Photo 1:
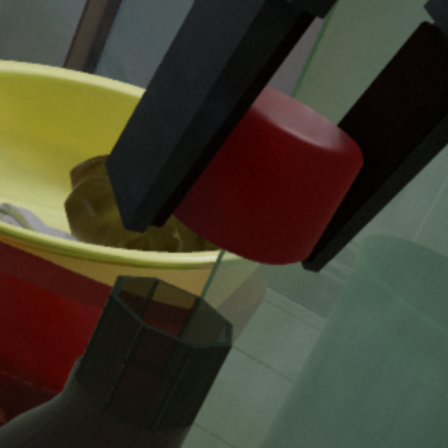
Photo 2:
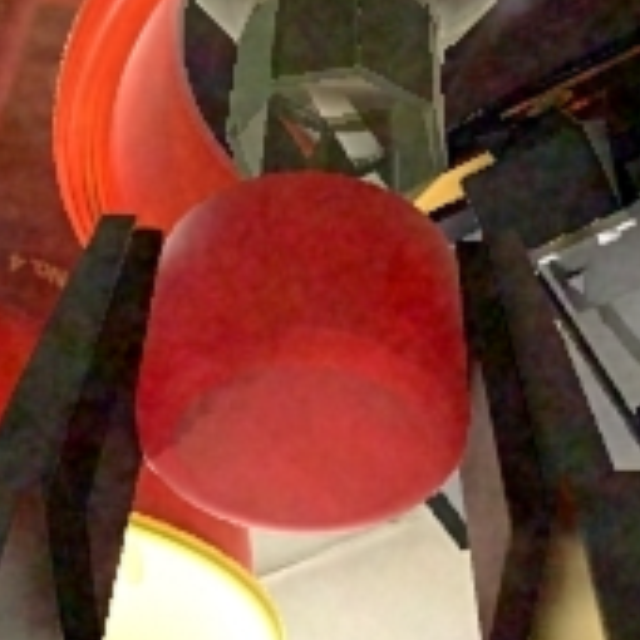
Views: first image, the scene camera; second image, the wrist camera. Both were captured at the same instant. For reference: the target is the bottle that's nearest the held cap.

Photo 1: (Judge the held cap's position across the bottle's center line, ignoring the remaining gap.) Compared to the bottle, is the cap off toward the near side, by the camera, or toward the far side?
Toward the far side, 2 mm.

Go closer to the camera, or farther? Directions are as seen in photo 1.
Closer.

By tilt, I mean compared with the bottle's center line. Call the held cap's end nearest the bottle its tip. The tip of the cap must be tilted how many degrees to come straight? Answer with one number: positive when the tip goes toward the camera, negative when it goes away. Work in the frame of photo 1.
+3.4°

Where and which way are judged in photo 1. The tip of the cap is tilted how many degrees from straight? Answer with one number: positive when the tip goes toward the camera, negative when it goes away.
-3.4°

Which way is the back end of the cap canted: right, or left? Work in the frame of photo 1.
It's canted right.

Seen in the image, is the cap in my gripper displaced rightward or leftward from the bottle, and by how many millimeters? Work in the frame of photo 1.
Rightward, 2 mm

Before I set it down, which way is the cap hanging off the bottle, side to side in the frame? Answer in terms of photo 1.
Right

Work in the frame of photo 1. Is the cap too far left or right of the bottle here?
right
